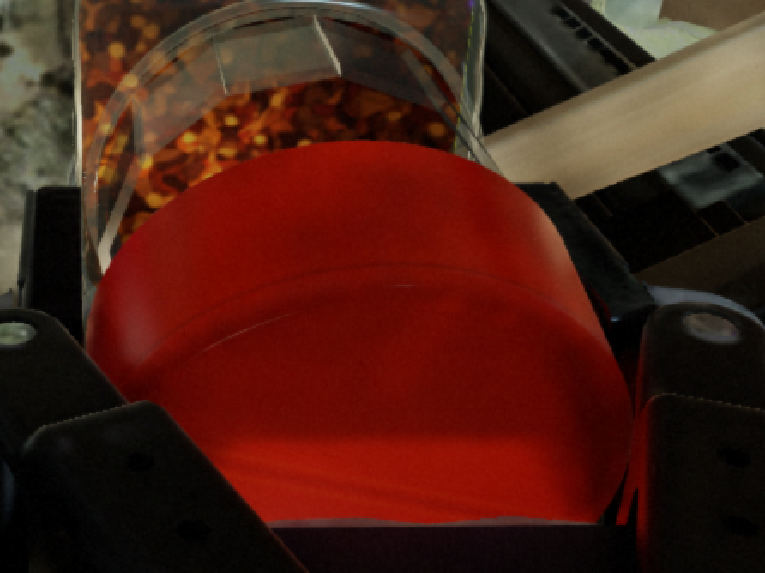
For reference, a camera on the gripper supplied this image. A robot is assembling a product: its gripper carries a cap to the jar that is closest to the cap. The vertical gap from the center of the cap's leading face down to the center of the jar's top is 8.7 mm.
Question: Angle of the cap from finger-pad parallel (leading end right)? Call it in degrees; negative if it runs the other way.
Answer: +1
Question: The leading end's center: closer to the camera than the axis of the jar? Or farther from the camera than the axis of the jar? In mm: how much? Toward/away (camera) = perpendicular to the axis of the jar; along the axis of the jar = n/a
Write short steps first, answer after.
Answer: Leading end at (326, 339), jar at (305, 264)
Gap along the axis ≈ 8.7 mm
Pushed straight on, it lands at (315, 302)
Its miss has a component of 39.2 px farther from the camera
Scale that way ≈ 7.06 px/mm
Offset = 39.2 / 7.06 = 5.6 mm
Answer: 5.6 mm farther
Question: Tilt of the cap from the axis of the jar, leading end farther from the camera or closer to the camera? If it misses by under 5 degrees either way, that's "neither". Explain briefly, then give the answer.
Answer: Leading end at (326, 339)
20 mm back along its center line: (353, 472)
If it were straight, that would be at (357, 443)
The difference has a component of 30.0 px farther from the camera
At about 7.7 px/mm, that's 30.0 / 7.7 = 3.9 mm
Its rear end leans asin(3.9 / 20) = 11° that way, so its leading end points closer to the camera
Answer: closer
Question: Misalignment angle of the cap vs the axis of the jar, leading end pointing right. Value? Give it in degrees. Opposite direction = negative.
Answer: +4
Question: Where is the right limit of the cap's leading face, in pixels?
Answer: (574, 280)
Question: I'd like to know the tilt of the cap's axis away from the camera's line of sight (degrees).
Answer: 45
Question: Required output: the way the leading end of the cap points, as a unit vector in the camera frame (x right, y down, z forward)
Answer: [-0.01, -0.65, 0.76]
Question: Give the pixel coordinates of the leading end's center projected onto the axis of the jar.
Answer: (316, 300)
